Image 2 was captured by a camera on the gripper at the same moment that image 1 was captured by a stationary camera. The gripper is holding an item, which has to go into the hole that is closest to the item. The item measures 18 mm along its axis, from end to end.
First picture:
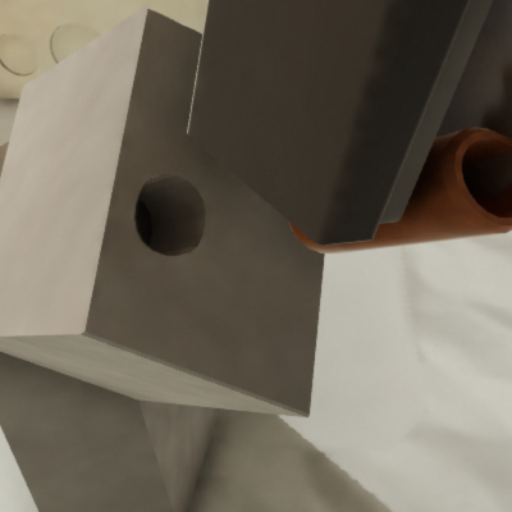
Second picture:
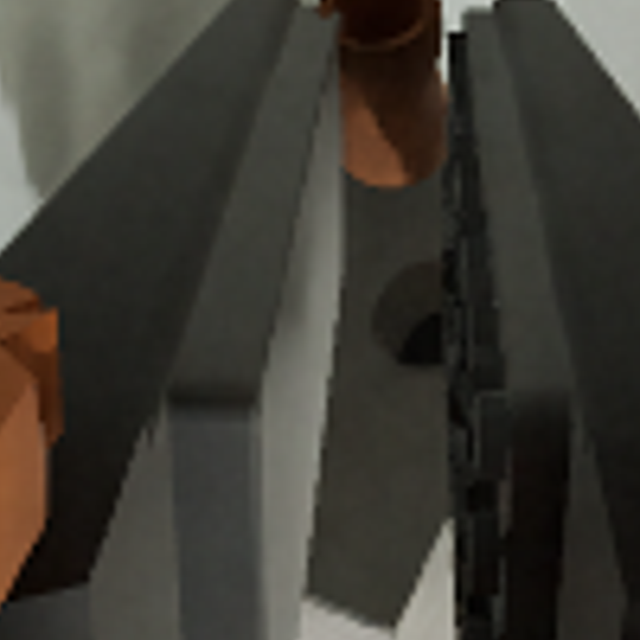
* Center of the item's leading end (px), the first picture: (318, 212)
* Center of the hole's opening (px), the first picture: (170, 214)
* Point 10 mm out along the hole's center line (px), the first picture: (228, 200)
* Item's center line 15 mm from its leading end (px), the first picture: (463, 183)
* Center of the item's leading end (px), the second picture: (399, 147)
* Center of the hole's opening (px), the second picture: (434, 312)
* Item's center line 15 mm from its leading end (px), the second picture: (382, 27)
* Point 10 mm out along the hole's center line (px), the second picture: (413, 261)
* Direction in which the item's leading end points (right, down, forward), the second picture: [0.06, 0.36, 0.93]
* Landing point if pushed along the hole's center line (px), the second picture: (446, 277)
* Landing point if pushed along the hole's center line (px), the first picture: (168, 241)
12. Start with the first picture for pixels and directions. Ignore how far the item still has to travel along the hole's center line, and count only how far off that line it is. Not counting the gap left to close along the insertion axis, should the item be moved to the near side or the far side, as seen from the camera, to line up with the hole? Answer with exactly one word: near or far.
far
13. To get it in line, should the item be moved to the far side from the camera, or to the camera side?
To the far side from the camera, 1.5 mm.
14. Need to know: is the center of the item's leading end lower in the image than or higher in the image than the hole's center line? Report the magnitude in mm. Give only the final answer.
Lower, 3.3 mm
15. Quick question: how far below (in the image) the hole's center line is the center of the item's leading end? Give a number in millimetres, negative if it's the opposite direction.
3.3
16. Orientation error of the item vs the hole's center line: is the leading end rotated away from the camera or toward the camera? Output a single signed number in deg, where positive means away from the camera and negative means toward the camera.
7
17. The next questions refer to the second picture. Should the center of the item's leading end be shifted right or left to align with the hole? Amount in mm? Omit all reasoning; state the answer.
Left, 2.2 mm
